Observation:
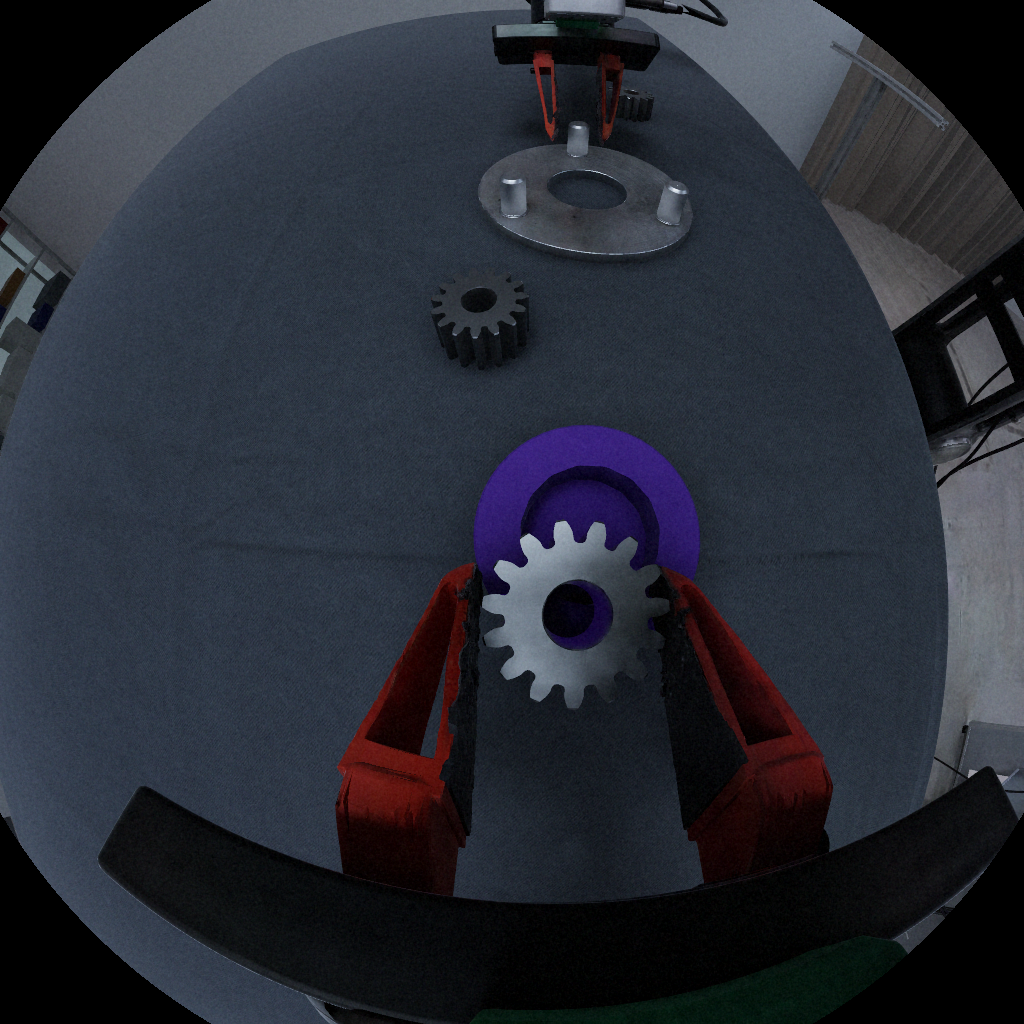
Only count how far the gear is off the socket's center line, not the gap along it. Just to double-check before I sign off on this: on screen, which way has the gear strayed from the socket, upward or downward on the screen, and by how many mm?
Downward, 22.7 mm
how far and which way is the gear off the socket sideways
8.3 mm left
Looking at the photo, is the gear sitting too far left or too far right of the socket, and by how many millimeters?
Too far left, 8.3 mm
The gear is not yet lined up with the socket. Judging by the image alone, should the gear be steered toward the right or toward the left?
Toward the right
